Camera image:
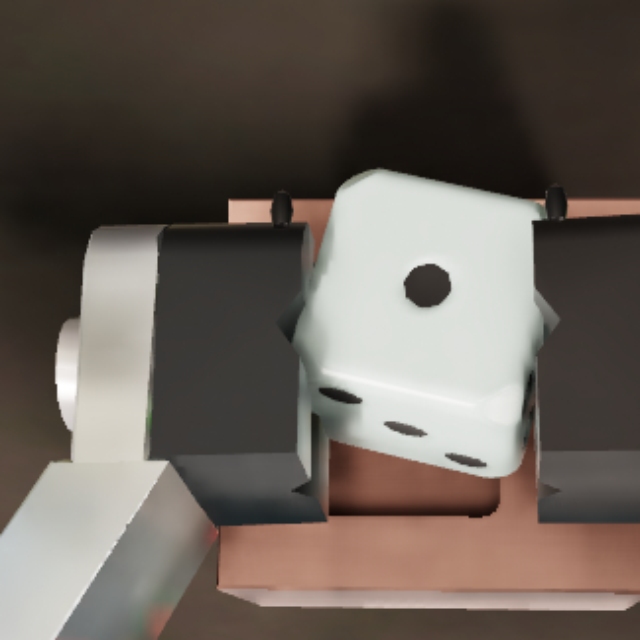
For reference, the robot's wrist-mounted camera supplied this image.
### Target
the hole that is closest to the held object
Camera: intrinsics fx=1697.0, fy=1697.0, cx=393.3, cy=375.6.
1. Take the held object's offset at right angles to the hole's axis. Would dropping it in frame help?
Yes
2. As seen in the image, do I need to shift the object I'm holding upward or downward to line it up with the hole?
downward
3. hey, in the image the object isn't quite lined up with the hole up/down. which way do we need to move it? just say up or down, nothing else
down
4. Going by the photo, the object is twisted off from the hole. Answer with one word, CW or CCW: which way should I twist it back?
CCW
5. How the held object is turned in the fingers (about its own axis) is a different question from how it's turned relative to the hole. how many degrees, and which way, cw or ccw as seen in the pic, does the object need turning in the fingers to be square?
15° ccw
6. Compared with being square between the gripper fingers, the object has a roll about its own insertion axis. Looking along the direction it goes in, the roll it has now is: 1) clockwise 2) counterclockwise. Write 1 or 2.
1
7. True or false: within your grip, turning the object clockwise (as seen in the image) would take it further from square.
True
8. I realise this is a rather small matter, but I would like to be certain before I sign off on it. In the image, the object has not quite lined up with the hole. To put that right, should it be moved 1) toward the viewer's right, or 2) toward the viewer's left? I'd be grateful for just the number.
2
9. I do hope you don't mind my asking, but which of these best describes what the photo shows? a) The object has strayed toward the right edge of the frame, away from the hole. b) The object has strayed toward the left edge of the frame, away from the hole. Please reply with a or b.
a
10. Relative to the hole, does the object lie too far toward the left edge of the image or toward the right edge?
It lies too far toward the right edge.
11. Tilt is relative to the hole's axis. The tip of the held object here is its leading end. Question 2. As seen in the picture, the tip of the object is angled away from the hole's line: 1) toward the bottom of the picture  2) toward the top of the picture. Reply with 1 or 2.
1
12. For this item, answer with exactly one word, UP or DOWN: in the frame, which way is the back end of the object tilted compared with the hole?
UP
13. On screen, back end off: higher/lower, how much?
Higher, 9°
